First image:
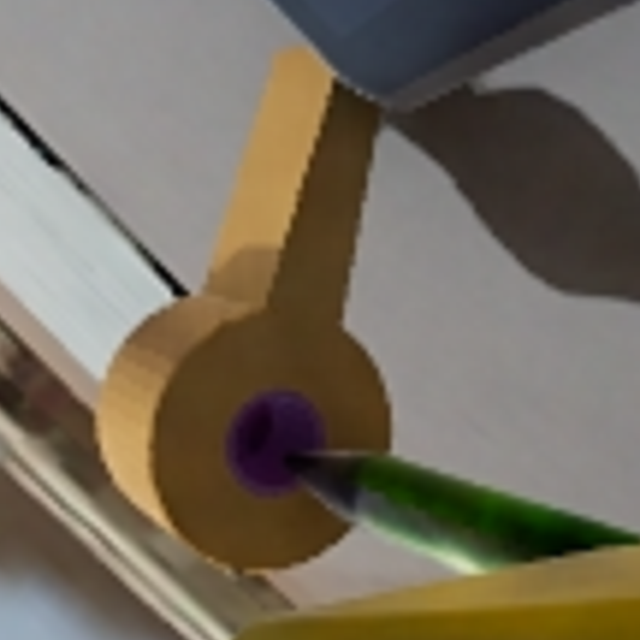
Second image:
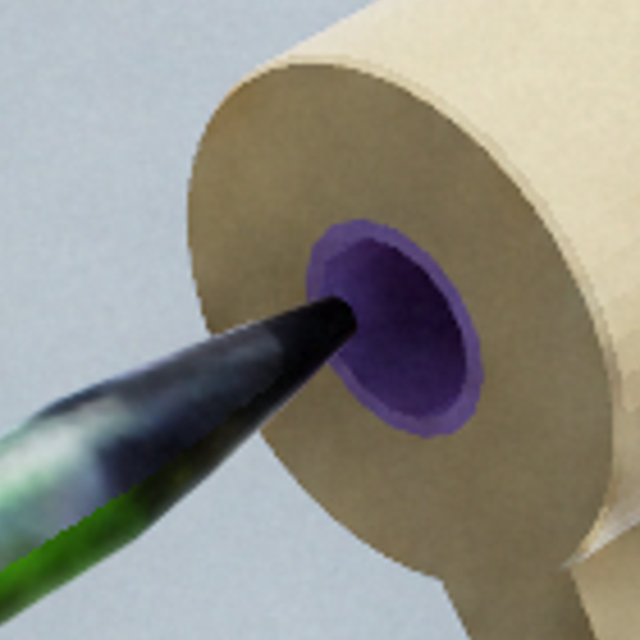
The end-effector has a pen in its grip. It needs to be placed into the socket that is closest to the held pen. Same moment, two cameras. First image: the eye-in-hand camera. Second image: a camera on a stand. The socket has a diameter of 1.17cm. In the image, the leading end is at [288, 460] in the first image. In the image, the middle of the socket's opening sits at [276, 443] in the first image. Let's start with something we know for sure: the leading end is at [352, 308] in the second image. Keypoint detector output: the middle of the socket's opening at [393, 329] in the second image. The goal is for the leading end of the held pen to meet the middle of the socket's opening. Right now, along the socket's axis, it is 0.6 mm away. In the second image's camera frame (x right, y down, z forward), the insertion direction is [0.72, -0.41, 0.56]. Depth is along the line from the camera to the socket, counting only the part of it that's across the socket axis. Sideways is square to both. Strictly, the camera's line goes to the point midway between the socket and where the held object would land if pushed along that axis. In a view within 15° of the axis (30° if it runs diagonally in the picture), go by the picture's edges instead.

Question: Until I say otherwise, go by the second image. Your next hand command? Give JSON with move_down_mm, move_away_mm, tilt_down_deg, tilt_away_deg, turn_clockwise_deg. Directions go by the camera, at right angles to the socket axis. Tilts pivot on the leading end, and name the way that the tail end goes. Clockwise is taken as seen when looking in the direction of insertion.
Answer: {"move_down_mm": 2.3, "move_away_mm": -1.6, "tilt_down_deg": -1, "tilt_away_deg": -6, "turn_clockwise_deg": 0}
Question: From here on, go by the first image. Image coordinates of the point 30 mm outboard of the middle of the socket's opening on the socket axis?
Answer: [388, 498]
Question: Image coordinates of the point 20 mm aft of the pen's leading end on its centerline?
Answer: [374, 492]
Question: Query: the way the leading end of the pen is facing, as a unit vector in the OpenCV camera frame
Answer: [-0.61, -0.17, 0.77]
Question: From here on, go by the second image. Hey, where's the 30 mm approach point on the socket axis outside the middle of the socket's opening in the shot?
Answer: [36, 546]
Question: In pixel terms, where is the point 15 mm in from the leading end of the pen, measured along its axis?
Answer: [169, 424]
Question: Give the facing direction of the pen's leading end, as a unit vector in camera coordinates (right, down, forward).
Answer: [0.76, -0.45, 0.48]
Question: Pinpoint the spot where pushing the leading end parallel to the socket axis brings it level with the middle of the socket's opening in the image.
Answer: [359, 304]
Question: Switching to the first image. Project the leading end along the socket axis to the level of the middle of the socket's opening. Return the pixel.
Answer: [287, 459]
